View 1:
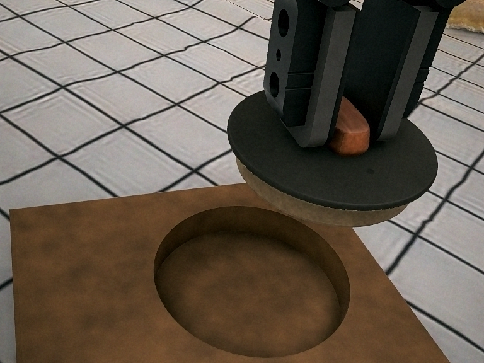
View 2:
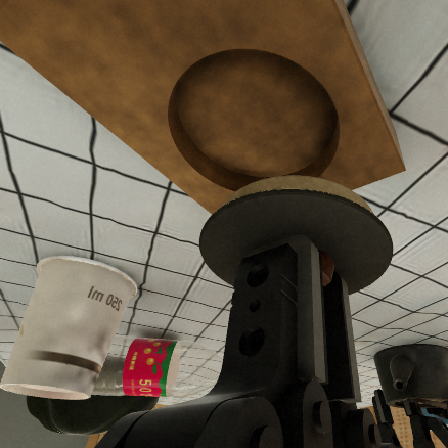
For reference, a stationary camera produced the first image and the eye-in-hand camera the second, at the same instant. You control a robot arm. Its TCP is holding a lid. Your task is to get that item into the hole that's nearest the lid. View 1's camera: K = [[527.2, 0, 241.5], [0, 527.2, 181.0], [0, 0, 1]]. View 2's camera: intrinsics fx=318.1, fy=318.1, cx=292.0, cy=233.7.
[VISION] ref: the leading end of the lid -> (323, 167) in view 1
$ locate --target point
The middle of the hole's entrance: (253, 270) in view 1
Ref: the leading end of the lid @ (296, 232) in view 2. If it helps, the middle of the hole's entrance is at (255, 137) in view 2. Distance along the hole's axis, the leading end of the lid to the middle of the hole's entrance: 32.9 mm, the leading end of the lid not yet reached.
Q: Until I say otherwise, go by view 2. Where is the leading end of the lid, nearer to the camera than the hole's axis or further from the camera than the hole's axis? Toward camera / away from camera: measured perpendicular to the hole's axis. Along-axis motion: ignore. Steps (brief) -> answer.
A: View 2: leading end at (296, 232), hole at (255, 137)
View 1: leading end at (323, 167), hole at (253, 270)
Let g be the gap along the axis, d the offset away from view 2's camera, and s the offset to the right in view 2
s ≈ 17.5 mm
In view 2 it looks 27.5 mm out along the axis: 0.61 g + 0.79 d - 0.09 s = 27.5
In view 1 it looks 13.3 mm across the axis (right is positive): 0.99 d + 0.11 s = 13.3
Solving: g = 32.8 mm, d = 11.5 mm
Answer: Further

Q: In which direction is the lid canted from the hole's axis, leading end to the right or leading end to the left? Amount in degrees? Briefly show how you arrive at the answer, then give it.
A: Leading end at (296, 232)
10 mm back along its center line: (295, 257)
If it were straight, that would be at (295, 257)
The difference has a component of 0.5 px to the left
At about 3.12 px/mm, that's 0.5 / 3.12 = 0.2 mm
Its back end leans asin(0.2 / 10) = 1° that way, so its leading end points to the right
Answer: Right, 1°

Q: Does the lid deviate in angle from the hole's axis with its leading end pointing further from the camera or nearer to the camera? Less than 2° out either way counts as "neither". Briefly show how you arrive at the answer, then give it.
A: If it were straight, the lid would be seen about 53° from end-on
It's seen about 52° from end-on
Its back end leans 53 - 52 = 1° nearer to the camera, so its leading end points further from the camera
Answer: neither

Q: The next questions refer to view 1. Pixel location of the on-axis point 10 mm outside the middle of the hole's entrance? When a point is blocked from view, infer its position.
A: (258, 248)

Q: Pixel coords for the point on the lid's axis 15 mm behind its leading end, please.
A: (335, 124)

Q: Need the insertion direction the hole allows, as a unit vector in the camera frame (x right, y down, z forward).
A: [-0.15, 0.78, 0.61]

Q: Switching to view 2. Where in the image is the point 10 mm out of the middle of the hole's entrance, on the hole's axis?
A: (252, 155)

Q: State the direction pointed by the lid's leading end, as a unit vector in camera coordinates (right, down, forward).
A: [0.05, -0.79, 0.61]

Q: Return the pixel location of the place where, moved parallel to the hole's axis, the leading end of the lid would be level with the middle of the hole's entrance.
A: (298, 166)

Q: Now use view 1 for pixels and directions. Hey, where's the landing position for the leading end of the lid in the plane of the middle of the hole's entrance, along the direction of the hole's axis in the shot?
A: (300, 245)

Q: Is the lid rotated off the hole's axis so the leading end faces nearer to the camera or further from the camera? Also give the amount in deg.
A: Further, 1°
